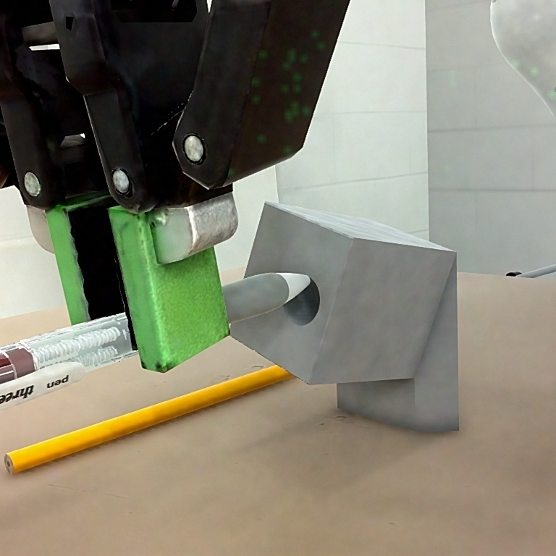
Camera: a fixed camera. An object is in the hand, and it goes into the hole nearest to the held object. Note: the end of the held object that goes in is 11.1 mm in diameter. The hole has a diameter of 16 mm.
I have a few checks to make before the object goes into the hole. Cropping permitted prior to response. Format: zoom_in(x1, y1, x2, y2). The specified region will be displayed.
zoom_in(190, 150, 390, 350)
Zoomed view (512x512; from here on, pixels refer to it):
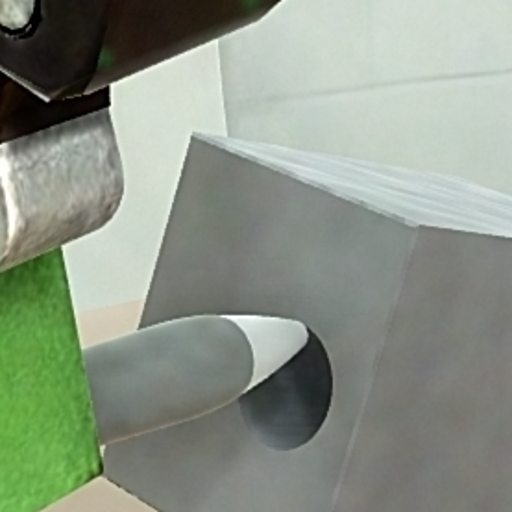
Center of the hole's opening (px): (284, 385)
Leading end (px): (297, 334)
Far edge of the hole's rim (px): (237, 382)
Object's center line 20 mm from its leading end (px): (198, 364)
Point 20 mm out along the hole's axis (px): (166, 380)
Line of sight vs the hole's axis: 43 degrees
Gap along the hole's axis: 2 mm
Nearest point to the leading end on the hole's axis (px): (270, 384)
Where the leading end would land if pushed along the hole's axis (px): (310, 335)

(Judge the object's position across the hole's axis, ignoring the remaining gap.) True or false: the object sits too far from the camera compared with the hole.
False

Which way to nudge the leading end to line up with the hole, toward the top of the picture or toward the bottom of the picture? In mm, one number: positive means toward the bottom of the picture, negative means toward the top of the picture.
6

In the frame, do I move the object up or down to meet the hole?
down

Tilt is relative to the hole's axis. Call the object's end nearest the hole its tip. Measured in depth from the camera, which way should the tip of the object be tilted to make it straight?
Toward the camera

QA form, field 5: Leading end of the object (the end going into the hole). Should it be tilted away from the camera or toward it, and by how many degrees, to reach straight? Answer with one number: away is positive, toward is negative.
-9°
